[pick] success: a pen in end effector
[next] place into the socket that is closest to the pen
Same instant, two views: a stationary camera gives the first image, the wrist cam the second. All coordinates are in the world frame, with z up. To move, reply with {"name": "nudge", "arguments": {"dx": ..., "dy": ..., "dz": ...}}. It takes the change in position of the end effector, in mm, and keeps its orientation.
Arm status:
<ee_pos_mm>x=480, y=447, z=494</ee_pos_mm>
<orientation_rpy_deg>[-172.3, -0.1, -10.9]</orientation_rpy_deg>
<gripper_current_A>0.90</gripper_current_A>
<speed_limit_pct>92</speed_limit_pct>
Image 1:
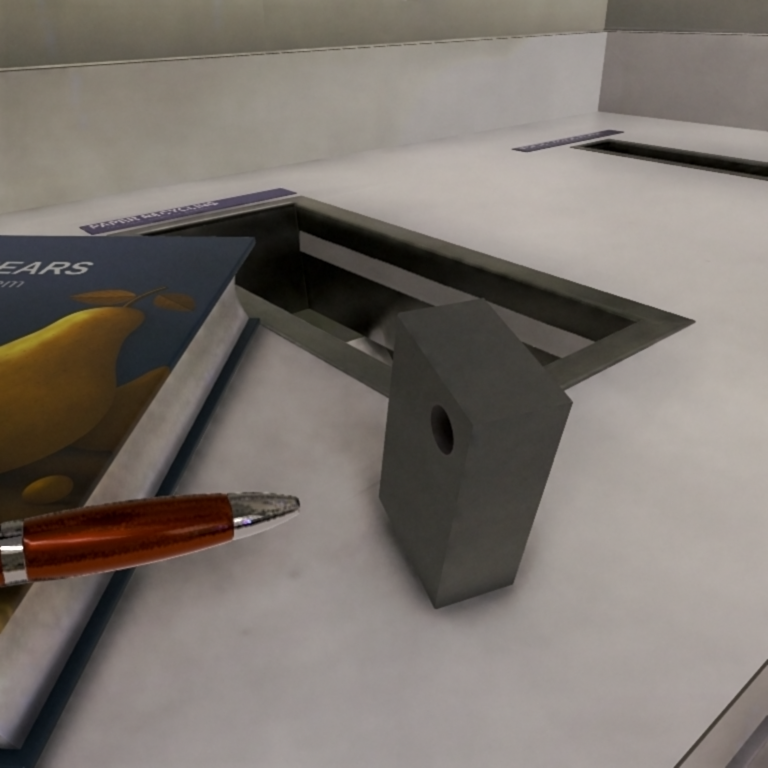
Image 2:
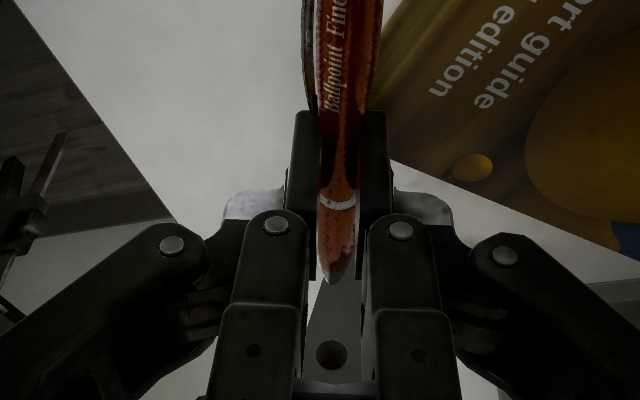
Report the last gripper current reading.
0.90 A

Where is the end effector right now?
x=480, y=447, z=494
